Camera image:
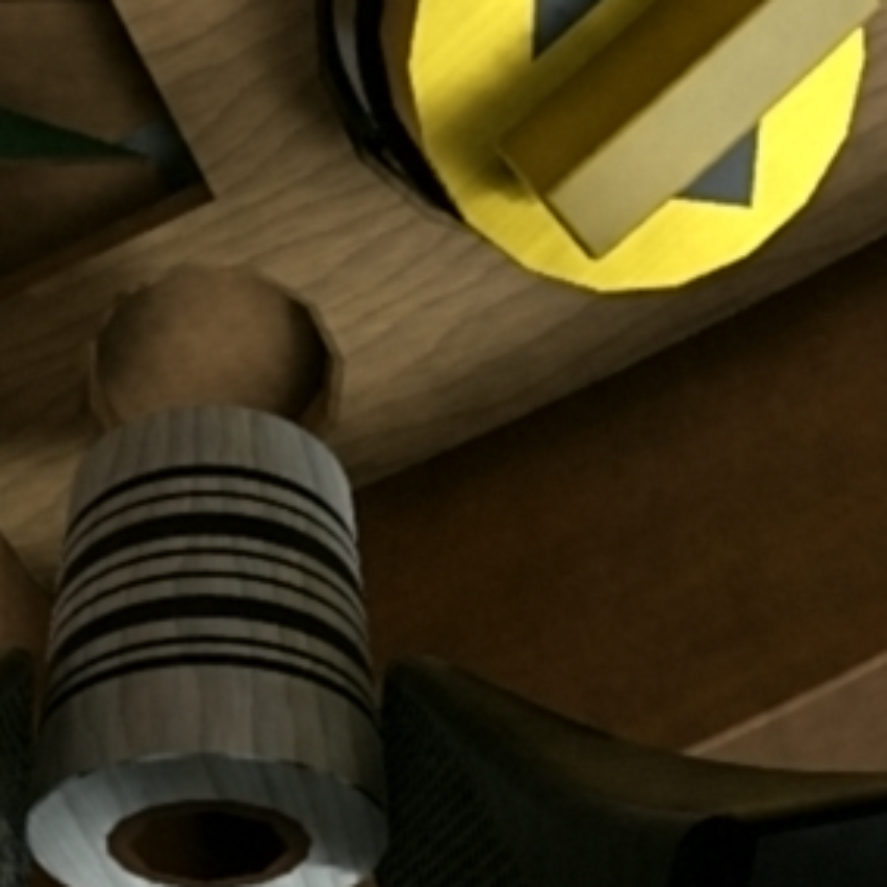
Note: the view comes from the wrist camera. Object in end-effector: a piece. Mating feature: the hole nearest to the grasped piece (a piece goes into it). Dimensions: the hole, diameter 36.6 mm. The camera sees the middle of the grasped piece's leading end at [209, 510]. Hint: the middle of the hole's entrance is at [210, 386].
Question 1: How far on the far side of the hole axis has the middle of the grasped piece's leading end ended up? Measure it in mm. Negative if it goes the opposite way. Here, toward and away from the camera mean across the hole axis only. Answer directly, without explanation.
-2.2
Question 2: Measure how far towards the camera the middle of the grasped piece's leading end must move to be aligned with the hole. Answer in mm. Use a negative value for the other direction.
-2.2
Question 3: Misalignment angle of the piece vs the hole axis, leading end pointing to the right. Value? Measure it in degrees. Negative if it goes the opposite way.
0
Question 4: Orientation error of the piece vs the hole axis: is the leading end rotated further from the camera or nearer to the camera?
nearer
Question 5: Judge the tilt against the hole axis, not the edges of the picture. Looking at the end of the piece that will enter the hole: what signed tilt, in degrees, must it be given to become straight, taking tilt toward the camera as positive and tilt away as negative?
-11°
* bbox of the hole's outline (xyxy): [82, 267, 338, 494]
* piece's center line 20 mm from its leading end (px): [208, 638]
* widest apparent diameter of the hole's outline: 258 px
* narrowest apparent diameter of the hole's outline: 226 px
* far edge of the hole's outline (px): [209, 496]
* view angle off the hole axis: 28°
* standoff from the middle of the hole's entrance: 36.6 mm
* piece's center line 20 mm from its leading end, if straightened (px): [208, 613]
